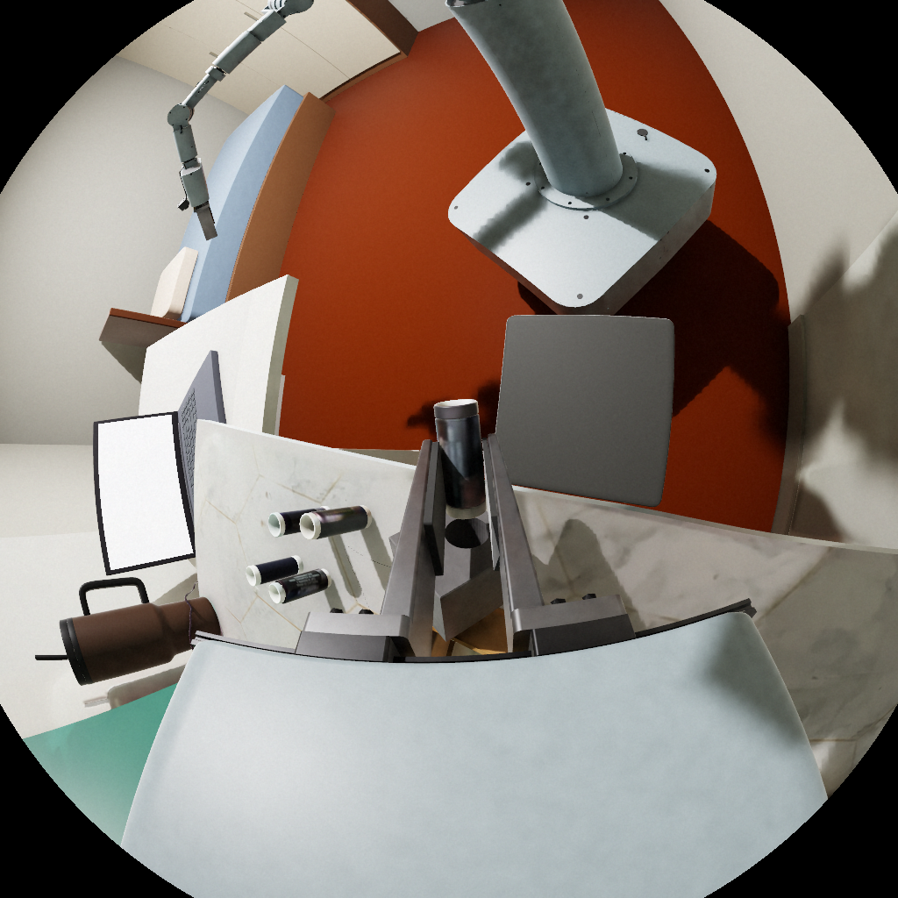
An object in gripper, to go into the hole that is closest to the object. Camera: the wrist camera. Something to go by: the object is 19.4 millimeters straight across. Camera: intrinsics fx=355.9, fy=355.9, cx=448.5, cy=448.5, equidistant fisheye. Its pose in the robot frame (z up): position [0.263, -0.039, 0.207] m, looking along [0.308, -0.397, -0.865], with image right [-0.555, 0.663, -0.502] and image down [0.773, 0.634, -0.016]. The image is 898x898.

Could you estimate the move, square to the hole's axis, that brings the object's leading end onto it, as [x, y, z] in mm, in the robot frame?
[-0.3, -1.8, -1.9]
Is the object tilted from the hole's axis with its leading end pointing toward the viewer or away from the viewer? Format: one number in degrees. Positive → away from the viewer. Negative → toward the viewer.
-16
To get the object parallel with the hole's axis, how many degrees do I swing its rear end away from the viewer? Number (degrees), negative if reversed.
-16
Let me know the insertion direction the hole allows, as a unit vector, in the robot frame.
[0.79, 0.37, -0.49]
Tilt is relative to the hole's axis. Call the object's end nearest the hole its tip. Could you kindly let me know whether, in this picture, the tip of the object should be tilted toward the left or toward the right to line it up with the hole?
The tip should be tilted toward the left.
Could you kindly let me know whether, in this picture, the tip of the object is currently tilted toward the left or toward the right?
The tip is tilted toward the right.
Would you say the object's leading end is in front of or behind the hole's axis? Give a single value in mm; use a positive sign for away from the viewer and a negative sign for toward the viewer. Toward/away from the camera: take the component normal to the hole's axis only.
-2.7
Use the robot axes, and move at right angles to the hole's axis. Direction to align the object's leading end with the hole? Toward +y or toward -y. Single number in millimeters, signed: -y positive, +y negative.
1.8
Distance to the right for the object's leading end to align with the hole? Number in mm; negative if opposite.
-0.1
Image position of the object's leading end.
(466, 510)
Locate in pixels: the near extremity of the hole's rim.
(467, 548)
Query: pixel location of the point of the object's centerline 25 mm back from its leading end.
(461, 460)
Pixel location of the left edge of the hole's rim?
(444, 532)
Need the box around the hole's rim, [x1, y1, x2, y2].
[444, 516, 489, 548]
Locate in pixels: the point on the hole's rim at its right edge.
(489, 531)
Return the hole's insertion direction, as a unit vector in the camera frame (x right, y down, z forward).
[0.06, 0.85, 0.52]
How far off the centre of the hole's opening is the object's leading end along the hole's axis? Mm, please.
17.3 mm
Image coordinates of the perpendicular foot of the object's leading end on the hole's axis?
(466, 506)
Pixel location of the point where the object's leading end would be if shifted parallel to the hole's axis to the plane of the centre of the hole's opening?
(467, 535)
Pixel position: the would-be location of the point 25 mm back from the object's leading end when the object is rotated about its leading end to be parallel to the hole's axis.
(464, 467)
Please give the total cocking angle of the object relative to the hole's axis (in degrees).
16
